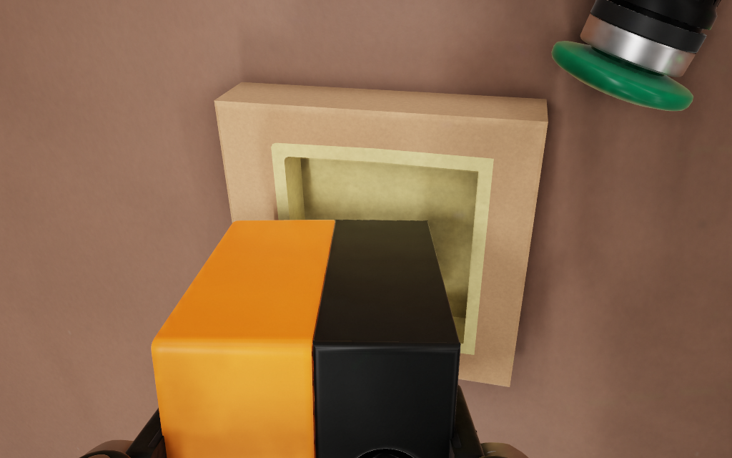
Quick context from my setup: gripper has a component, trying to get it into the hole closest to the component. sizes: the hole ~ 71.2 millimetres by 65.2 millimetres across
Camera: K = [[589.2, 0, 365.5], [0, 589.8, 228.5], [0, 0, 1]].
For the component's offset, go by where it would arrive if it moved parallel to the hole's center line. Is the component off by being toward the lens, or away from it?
Away from the lens, 17 mm.
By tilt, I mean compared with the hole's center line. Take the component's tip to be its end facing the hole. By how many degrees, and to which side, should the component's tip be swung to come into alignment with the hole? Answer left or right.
8 degrees, right
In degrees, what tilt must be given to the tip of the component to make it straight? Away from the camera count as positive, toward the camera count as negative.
-14°
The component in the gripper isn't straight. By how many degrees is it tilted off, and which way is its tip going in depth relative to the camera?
14°, tip away from the camera
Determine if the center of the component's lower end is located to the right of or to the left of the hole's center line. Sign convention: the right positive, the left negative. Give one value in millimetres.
-7
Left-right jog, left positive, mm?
-7 mm
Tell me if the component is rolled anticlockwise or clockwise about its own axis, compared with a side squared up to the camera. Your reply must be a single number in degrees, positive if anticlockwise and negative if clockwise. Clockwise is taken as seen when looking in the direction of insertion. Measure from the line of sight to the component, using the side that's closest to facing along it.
8
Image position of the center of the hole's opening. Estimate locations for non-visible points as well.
(378, 254)
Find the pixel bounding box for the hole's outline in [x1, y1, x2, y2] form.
[283, 154, 478, 344]
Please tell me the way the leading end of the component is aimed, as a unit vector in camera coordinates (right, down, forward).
[0.01, -0.34, 0.94]
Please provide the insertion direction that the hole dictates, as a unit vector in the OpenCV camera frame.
[0.24, -0.49, 0.84]
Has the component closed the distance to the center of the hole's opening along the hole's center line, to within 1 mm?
No
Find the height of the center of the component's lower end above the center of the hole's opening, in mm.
19
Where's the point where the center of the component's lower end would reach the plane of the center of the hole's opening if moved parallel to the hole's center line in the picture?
(346, 281)
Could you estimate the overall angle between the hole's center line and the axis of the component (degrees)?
16
